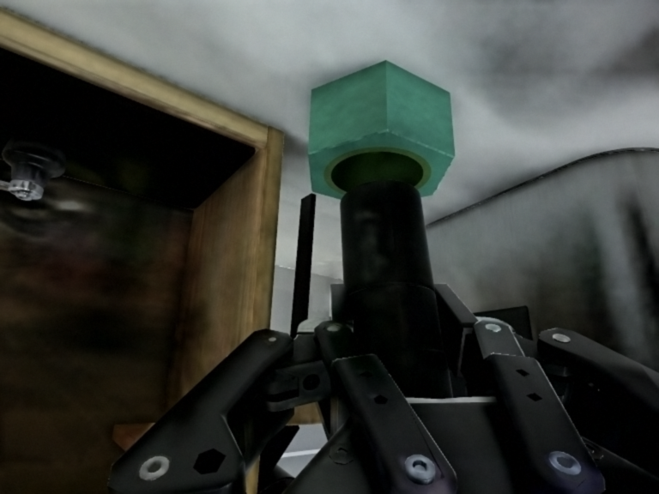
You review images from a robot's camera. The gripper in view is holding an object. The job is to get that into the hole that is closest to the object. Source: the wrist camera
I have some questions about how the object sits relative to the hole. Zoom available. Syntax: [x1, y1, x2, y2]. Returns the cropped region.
[140, 50, 530, 440]
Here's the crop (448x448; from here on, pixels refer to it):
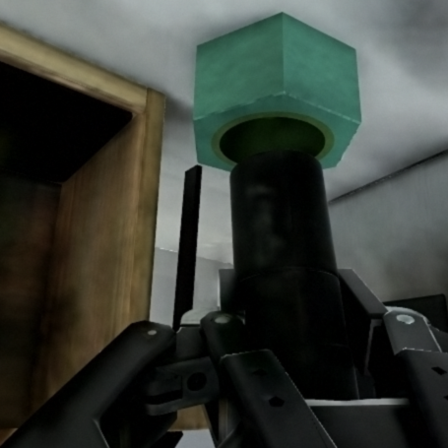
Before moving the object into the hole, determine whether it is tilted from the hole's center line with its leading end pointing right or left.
left
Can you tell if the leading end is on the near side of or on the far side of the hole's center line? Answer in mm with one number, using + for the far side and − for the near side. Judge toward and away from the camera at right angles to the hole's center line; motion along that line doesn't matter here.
10.3
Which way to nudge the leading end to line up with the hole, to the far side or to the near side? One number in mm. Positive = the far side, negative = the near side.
-10.3
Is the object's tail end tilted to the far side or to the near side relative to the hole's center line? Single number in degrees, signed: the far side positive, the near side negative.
-6
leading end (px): (275, 174)
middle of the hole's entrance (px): (271, 145)
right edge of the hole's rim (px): (325, 143)
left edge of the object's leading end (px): (229, 178)
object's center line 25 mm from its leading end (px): (280, 231)
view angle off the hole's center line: 61 degrees
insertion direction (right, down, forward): [0.03, -0.95, 0.31]
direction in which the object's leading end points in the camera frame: [-0.03, -0.91, 0.41]
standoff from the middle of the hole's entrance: 7.7 mm
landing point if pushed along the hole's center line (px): (275, 157)
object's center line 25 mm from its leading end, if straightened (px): (276, 233)
